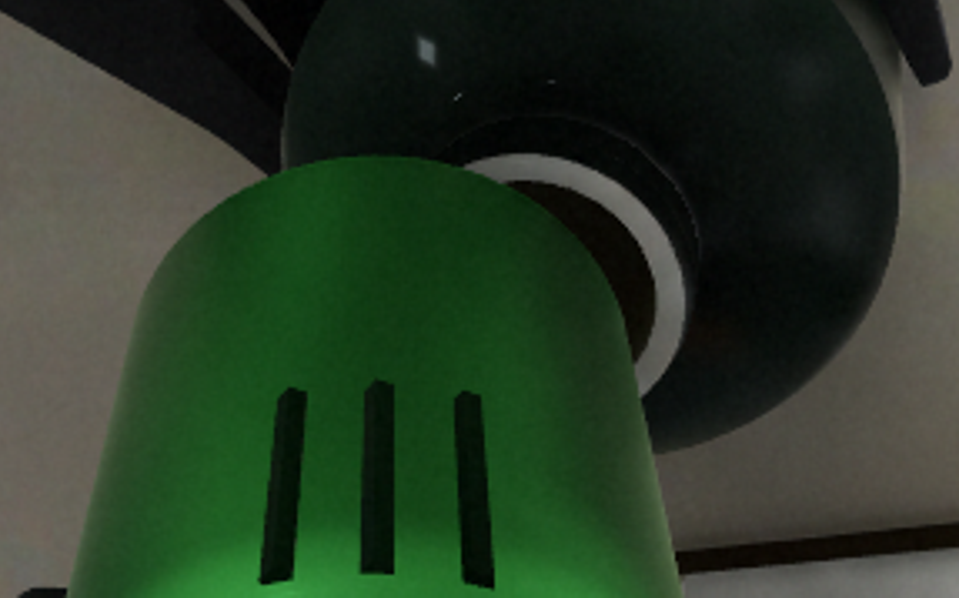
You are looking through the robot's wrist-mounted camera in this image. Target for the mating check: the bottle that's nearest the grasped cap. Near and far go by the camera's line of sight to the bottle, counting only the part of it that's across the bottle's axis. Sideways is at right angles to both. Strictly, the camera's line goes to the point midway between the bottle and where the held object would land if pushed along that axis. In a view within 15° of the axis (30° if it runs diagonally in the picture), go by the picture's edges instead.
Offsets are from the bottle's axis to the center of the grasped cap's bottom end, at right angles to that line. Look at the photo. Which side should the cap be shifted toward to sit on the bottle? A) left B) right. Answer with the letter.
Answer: B
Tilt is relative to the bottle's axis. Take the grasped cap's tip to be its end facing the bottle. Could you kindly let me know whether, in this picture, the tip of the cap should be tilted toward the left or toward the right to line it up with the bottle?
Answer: The tip should be tilted toward the right.
